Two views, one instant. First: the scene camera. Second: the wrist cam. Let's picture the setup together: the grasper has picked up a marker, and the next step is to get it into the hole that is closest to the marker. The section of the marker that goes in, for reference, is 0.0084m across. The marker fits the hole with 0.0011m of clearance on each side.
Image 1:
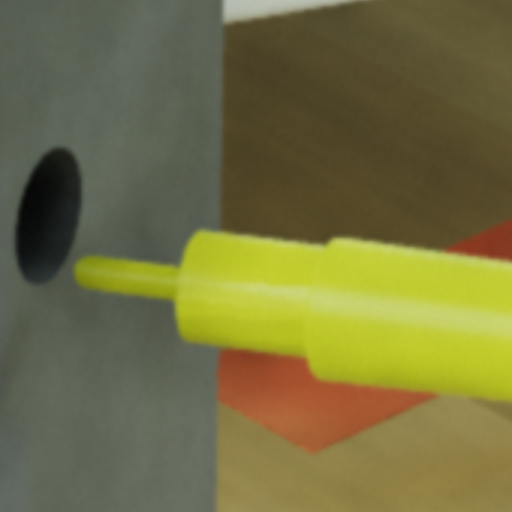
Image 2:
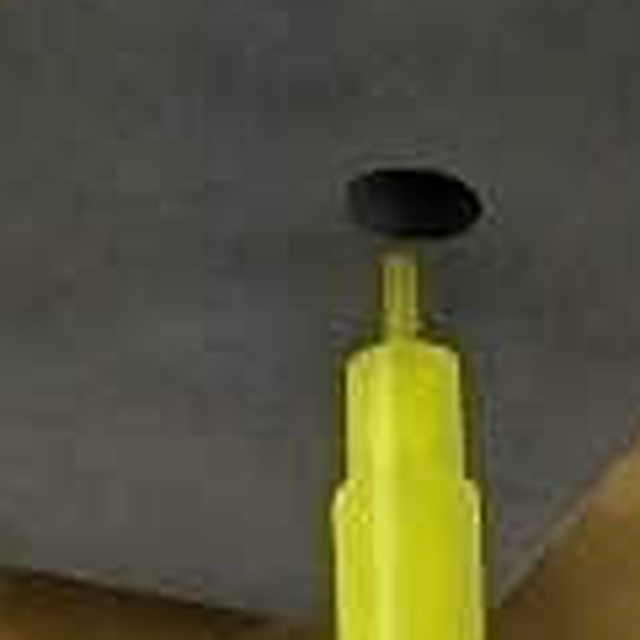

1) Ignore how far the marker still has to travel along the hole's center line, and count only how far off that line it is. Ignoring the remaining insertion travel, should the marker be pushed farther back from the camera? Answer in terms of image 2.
No.

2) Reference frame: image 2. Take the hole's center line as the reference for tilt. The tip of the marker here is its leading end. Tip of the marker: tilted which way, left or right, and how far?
8° to the left

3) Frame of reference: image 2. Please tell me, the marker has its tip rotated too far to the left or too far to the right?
Too far to the left.
